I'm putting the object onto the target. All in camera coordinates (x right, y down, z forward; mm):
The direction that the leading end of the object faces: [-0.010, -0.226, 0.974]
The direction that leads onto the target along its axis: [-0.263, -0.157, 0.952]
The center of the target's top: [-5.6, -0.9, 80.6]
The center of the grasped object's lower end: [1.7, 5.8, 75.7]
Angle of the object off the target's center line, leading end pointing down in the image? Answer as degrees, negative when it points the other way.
-3.7
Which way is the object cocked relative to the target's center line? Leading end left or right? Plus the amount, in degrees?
right, 14.7 degrees
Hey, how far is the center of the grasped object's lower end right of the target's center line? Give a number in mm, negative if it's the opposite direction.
5.5
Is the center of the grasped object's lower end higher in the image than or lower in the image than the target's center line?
lower
